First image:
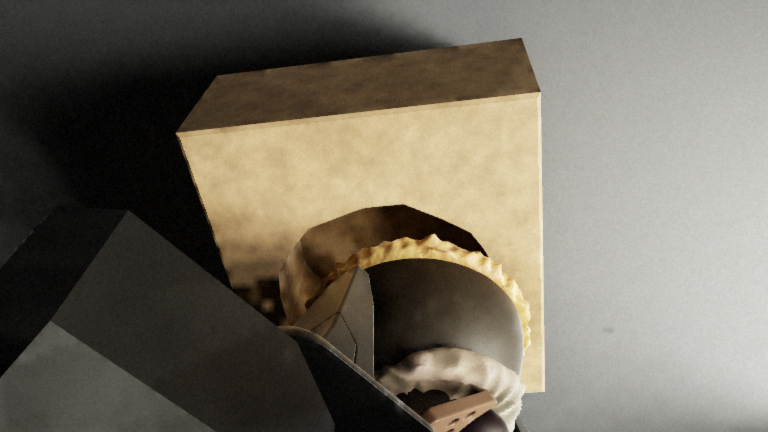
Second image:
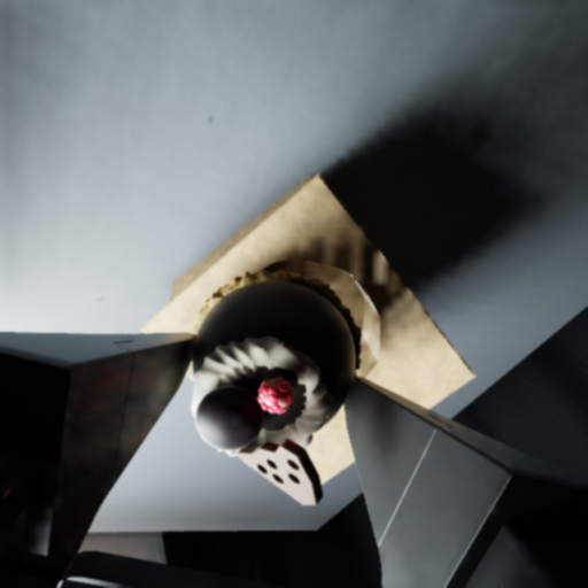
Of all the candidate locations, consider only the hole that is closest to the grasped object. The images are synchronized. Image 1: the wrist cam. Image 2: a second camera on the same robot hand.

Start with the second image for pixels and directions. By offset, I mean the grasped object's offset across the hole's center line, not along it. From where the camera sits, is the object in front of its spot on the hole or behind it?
behind
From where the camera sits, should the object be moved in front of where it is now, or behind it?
in front
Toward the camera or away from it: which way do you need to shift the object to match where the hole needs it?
Toward
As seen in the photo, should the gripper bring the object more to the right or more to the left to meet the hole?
It should bring it more to the right.
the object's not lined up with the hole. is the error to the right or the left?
to the left
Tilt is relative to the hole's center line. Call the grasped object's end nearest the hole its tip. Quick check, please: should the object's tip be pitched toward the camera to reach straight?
No
